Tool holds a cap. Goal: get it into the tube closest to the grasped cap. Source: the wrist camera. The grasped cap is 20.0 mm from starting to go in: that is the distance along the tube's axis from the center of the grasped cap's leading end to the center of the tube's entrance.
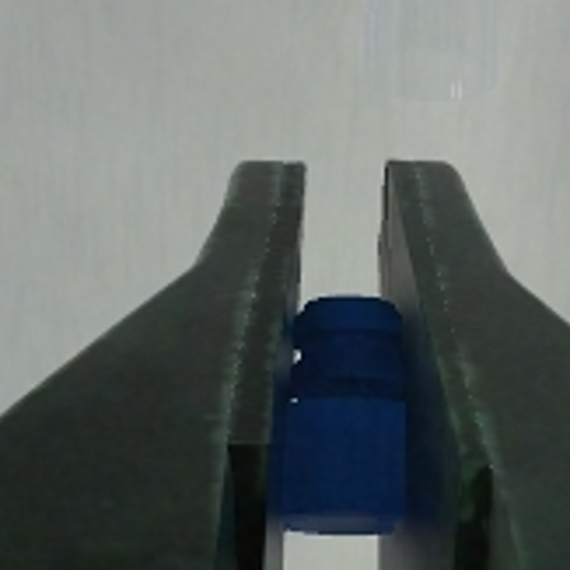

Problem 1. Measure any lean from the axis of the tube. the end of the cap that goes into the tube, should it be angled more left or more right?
right
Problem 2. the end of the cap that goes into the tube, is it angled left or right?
left
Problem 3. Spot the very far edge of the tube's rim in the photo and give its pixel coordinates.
(427, 98)
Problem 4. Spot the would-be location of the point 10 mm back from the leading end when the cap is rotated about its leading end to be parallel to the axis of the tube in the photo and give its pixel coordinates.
(344, 426)
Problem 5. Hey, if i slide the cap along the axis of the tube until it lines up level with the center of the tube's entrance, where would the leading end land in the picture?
(361, 85)
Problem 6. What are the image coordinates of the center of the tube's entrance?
(429, 74)
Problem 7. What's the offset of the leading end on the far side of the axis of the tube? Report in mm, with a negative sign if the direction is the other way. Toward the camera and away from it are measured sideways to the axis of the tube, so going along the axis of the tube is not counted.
2.9
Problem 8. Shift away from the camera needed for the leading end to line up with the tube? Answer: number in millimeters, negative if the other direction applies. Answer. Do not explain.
-2.9
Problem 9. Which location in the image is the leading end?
(350, 307)
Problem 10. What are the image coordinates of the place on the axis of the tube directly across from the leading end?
(421, 299)
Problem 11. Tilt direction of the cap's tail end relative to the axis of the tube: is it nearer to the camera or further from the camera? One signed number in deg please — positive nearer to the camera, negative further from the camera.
-1.7
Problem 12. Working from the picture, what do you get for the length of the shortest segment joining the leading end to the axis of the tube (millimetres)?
6.5
